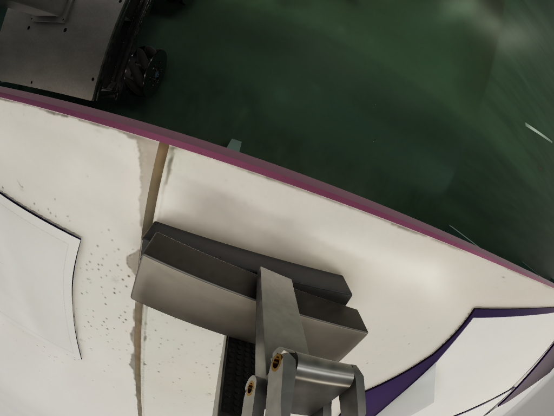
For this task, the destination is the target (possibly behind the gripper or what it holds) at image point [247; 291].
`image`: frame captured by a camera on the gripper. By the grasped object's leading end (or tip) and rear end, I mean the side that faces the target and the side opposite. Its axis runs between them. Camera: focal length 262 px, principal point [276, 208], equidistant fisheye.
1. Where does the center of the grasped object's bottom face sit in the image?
[257, 297]
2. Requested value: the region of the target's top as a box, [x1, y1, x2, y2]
[136, 236, 354, 326]
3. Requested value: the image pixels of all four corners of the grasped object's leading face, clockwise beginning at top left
[156, 230], [358, 309], [330, 338], [142, 274]
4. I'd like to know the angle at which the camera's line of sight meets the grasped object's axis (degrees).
42°
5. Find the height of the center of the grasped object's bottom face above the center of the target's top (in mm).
4.8 mm
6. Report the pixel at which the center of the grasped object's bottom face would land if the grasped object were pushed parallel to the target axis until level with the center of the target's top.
[256, 293]
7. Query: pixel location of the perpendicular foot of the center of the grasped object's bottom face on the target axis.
[247, 296]
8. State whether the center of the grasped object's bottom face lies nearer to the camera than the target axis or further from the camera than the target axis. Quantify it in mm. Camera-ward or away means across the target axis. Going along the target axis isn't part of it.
Further, 1.6 mm
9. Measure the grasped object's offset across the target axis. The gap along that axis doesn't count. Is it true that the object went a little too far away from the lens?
Yes
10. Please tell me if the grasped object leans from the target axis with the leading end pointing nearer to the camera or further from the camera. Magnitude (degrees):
0°
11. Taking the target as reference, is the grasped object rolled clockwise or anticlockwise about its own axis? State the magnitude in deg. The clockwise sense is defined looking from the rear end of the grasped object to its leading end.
Clockwise, 8°
